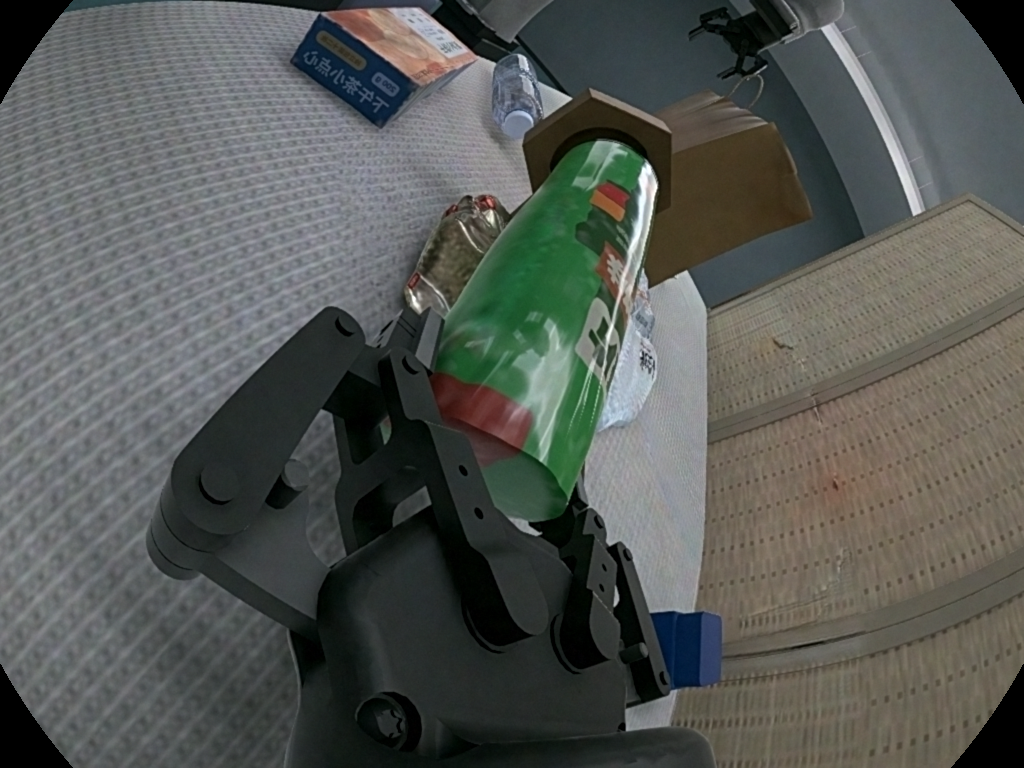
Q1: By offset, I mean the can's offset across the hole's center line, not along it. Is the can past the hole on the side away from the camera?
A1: No
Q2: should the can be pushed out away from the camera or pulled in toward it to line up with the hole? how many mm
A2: pushed out away from the camera, 3.2 mm
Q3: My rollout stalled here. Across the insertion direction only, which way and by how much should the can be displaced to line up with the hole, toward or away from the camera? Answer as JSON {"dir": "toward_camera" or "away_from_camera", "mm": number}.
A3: {"dir": "away_from_camera", "mm": 3.2}
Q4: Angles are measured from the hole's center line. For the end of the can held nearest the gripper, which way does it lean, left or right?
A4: left
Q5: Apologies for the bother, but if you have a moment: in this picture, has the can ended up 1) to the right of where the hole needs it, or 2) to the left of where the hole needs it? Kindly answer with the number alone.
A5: 1
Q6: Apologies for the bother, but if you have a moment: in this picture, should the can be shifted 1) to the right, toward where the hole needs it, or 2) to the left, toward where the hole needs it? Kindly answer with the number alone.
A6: 2
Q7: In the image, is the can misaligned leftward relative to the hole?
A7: No
